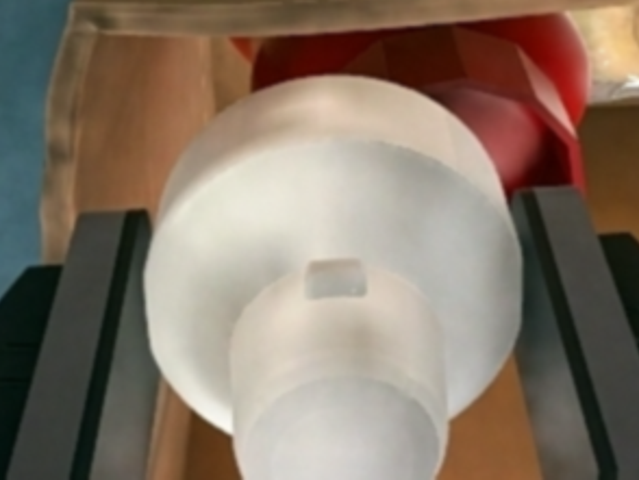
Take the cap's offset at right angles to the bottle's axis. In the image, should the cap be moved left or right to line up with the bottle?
Right
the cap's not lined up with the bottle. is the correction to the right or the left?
to the right
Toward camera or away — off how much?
3.2 mm toward the camera.
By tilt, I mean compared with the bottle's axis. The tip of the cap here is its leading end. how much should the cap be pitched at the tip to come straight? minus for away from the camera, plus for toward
+5.8°
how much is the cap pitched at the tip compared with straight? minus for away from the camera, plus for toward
-5.8°
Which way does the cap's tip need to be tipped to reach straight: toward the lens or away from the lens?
Toward the lens, by 5.8°.
